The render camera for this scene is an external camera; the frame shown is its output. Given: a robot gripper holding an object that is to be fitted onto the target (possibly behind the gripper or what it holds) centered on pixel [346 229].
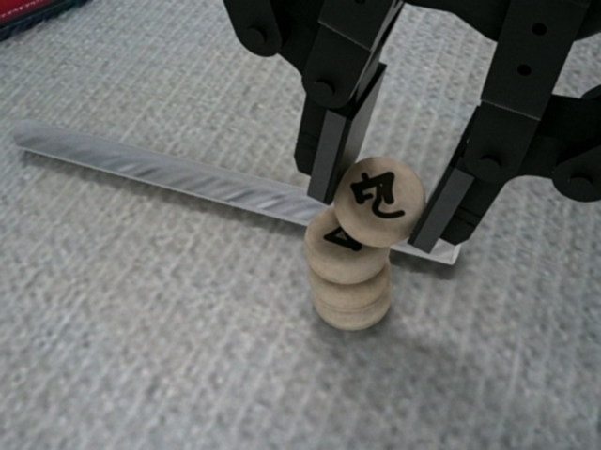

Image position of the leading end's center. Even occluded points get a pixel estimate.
(376, 210)
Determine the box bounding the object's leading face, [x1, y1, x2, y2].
[334, 173, 417, 248]
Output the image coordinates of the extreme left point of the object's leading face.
(334, 209)
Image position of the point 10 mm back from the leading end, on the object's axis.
(382, 194)
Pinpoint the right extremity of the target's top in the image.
(387, 228)
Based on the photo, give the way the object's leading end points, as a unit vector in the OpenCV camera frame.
[-0.07, 0.42, 0.91]
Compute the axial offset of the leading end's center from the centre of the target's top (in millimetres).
5.5
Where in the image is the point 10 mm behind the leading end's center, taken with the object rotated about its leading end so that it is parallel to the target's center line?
(375, 184)
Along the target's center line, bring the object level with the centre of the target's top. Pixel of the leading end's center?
(376, 223)
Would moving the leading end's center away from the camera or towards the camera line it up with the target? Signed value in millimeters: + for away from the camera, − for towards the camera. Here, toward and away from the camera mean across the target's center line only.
-1.9
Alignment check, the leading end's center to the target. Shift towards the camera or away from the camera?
towards
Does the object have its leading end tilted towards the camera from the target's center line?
no
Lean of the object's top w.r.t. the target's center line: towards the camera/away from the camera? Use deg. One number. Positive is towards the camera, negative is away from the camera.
20.1
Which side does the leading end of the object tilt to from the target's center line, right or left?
left
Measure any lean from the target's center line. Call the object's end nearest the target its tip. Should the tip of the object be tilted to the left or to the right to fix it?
The tip should be tilted to the right.
